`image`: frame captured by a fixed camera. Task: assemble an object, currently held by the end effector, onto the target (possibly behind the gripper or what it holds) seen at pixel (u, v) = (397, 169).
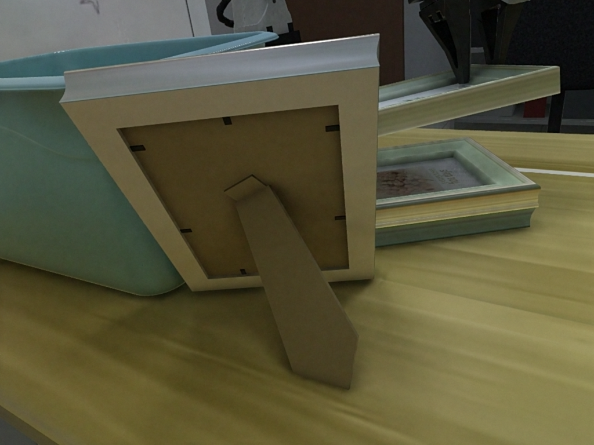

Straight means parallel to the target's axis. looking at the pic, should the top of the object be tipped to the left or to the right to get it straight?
right
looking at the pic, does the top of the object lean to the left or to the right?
left
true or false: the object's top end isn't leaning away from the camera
false
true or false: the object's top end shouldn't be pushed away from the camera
true
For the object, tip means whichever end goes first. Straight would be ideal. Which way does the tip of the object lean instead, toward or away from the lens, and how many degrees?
Toward the lens, 5°
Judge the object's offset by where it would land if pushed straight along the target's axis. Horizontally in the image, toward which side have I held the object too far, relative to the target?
The right.
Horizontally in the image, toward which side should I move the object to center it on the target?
The left.
